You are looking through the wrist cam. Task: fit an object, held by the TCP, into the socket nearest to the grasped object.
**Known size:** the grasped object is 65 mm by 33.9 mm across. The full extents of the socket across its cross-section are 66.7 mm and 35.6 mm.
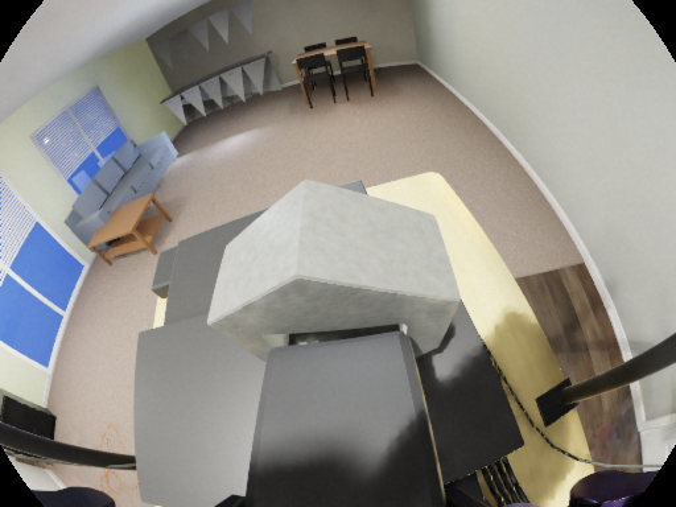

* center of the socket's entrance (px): (337, 343)
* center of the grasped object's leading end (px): (341, 357)
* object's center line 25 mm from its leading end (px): (342, 403)
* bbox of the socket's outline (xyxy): [259, 322, 407, 356]
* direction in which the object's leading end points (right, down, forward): [-0.02, -0.54, 0.84]
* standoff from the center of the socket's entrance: 6.7 mm
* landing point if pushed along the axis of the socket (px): (341, 344)
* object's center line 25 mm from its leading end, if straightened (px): (342, 407)
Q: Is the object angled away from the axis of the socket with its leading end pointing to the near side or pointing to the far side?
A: far side
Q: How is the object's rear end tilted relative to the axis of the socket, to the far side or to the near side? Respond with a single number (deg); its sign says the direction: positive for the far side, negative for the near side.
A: -20
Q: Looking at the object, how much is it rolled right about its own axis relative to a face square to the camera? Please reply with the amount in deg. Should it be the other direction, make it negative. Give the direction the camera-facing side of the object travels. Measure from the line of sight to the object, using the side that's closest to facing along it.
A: -9
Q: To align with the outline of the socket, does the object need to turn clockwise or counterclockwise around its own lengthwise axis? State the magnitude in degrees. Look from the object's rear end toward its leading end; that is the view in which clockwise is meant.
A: 0°
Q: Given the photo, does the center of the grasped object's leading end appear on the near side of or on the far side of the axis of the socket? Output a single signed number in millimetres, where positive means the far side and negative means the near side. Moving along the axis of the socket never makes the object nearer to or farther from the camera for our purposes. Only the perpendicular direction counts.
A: 1.8
